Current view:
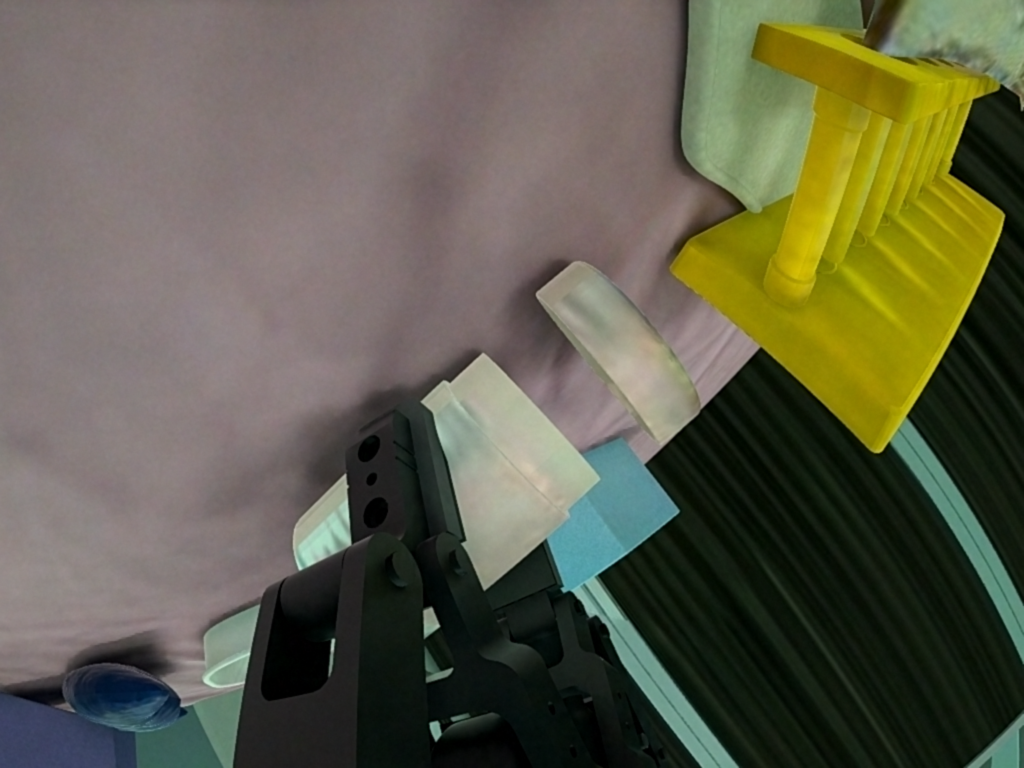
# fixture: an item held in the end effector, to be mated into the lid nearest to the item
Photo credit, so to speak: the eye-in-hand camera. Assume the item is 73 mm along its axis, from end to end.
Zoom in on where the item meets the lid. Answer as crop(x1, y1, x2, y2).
crop(390, 230, 740, 580)
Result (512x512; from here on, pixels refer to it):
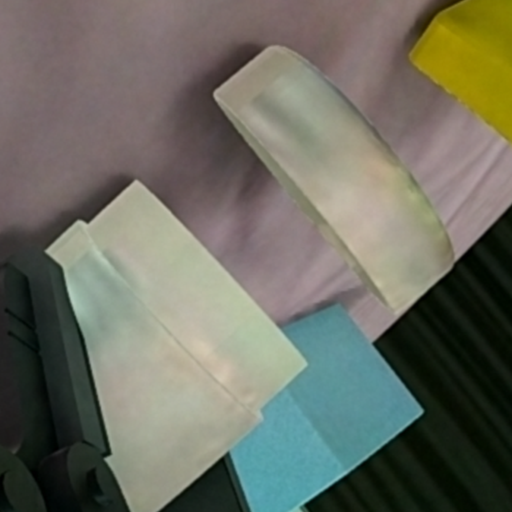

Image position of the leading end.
(221, 272)

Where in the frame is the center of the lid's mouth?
(303, 204)

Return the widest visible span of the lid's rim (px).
269

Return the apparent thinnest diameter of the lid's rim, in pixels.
12

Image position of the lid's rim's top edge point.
(218, 102)

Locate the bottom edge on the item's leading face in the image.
(306, 363)

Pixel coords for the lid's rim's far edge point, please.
(300, 207)

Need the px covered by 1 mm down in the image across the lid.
5.7

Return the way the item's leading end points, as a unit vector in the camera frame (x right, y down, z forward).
[0.73, -0.68, 0.03]

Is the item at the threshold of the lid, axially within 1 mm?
No

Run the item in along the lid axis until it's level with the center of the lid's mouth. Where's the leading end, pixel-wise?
(303, 205)

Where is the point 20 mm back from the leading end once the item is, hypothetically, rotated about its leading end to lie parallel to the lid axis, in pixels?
(139, 338)

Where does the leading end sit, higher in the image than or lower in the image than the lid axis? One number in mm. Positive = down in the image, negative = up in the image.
0.1

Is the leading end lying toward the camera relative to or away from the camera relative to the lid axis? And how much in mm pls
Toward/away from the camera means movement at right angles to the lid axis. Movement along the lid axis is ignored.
Hard to tell from this view: somewhere between 12.0 mm toward and 13.0 mm away. A closer look or another angle would help.

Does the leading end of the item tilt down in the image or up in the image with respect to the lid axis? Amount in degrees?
4 degrees up

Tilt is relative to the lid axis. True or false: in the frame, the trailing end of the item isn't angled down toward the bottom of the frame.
False

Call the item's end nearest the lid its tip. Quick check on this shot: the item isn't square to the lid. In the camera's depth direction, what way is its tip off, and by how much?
Away from the camera, 8°

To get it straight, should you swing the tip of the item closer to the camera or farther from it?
closer

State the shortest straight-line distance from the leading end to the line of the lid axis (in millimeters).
5.8
